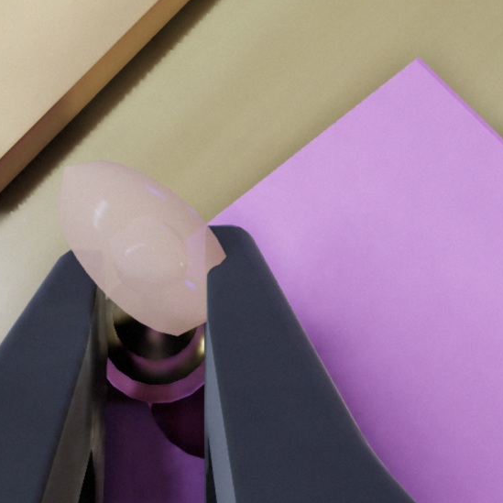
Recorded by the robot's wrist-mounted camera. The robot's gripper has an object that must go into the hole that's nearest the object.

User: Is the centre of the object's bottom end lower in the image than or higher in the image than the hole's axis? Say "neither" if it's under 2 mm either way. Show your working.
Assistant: Lower end at [157, 336], hole at [216, 386]
Gap along the axis ≈ 0.3 mm
Pushed straight in, it lands at [157, 337]
Its miss has a component of 50.0 px toward the top of the picture
Scale that way ≈ 11.94 px/mm
Offset = 50.0 / 11.94 = 4.2 mm
=> Higher
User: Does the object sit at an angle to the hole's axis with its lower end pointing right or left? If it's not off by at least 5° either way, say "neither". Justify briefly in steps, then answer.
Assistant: Lower end at [157, 336]
20 mm back along its center line: [150, 265]
If it were straight, that would be at [150, 260]
The difference has a component of 0.2 px right
At about 13.58 px/mm, that's 0.2 / 13.58 = 0.0 mm
Its back end leans asin(0.0 / 20) = 0° that way
=> neither
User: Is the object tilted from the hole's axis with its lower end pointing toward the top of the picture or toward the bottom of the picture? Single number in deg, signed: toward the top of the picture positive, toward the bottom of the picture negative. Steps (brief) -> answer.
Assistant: Lower end at [157, 336]
20 mm back along its center line: [150, 265]
If it were straight, that would be at [150, 260]
The difference has a component of 5.2 px toward the bottom of the picture
At about 13.3 px/mm, that's 5.2 / 13.3 = 0.4 mm
Its back end leans asin(0.4 / 20) = 1° that way, so its lower end points toward the top of the picture
=> +1
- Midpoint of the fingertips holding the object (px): [155, 293]
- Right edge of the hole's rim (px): [287, 385]
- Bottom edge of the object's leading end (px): [159, 404]
